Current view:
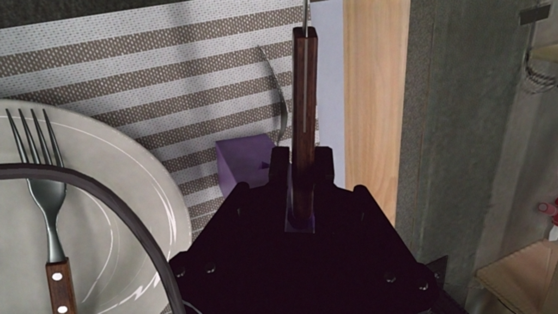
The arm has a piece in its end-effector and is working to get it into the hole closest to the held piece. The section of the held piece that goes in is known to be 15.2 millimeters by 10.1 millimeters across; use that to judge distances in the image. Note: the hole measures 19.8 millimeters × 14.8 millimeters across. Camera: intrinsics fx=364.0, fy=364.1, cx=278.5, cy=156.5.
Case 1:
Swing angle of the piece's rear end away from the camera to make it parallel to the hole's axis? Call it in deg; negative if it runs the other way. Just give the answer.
11
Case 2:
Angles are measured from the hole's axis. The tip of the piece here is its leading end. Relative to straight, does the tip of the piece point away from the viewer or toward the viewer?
away
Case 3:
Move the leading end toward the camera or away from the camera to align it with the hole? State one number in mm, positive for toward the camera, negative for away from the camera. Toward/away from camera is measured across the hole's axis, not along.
-0.3
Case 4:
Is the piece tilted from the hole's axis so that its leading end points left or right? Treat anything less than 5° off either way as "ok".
ok
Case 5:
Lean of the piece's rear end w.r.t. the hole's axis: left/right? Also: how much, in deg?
0°
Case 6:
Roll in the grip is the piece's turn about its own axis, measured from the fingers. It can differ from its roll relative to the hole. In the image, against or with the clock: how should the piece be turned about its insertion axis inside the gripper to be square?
with the clock
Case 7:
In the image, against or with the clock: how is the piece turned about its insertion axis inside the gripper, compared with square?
against the clock
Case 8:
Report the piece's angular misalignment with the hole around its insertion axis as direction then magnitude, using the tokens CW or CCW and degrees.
CW 19
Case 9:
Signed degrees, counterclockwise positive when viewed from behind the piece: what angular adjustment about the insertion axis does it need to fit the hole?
+19
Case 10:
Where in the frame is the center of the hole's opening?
[300, 216]
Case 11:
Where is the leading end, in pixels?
[301, 211]
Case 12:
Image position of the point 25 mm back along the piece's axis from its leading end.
[302, 175]
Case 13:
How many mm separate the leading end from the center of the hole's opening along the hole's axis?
3.4 mm
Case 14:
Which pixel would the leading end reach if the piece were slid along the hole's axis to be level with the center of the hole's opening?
[301, 217]
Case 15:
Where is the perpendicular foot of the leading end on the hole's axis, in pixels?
[300, 211]
